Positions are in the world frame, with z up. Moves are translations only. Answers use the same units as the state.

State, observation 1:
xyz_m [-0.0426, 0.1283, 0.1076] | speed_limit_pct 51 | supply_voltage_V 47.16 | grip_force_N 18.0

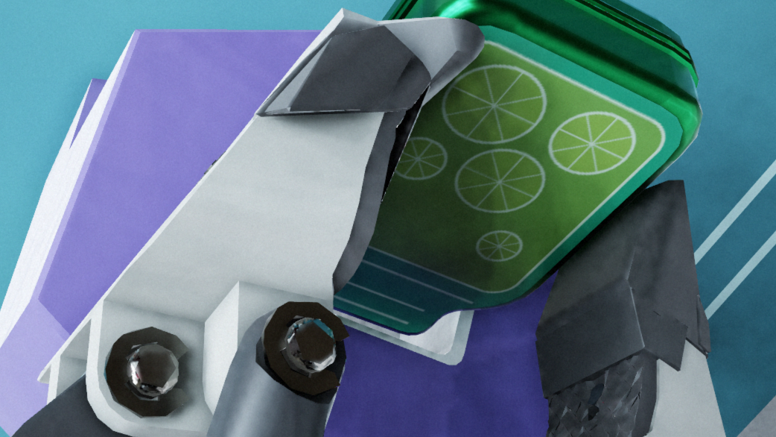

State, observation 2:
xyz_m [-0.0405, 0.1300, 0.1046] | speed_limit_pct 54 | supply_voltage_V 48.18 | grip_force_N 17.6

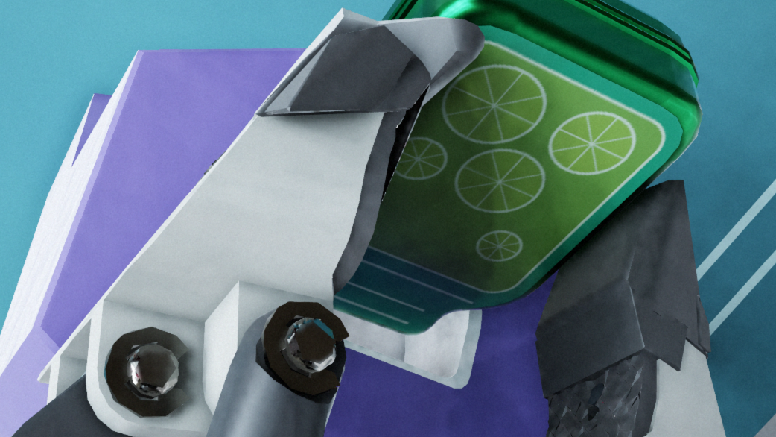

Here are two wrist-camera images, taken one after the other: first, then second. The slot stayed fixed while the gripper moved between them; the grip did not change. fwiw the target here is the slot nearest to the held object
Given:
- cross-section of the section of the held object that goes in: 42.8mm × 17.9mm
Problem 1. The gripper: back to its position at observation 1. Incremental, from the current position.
[-0.0021, -0.0017, 0.0030]

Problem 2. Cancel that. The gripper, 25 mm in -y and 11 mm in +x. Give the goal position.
[-0.0295, 0.1050, 0.1046]

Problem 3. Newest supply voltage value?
48.18 V
